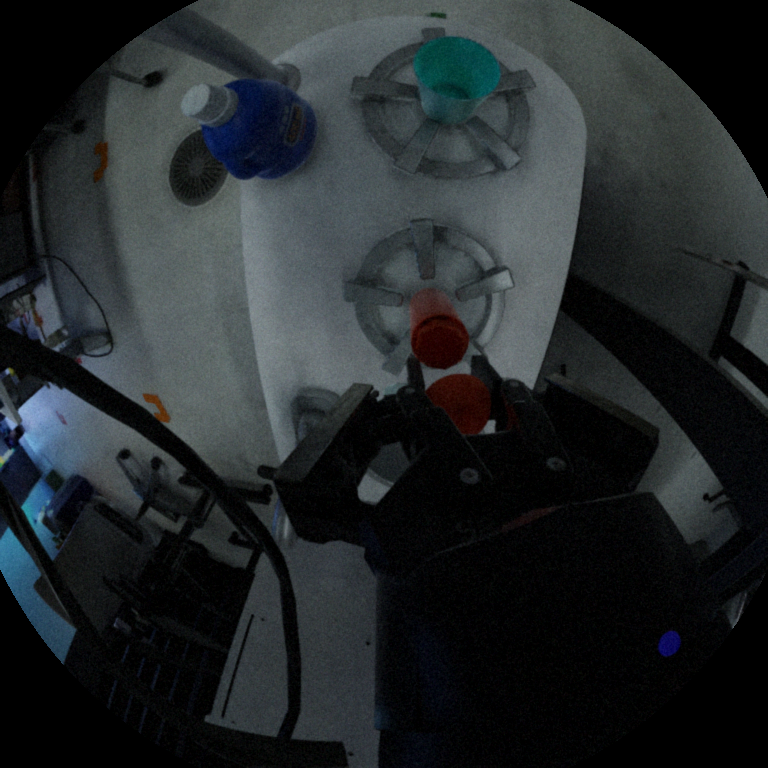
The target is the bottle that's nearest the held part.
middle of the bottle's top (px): x=441, y=347
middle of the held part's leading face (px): x=455, y=403
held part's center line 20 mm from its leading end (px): x=463, y=430
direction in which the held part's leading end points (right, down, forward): [0.00, -0.55, 0.84]
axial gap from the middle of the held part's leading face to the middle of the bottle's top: 33.3 mm
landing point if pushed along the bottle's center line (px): x=449, y=369
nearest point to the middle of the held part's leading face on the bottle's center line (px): x=445, y=378
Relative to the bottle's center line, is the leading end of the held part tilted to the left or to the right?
left
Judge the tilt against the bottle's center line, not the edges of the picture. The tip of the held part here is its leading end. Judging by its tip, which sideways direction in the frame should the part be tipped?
Right
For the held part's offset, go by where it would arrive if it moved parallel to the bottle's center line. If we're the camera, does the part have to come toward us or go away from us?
toward us
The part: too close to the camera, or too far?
Too far
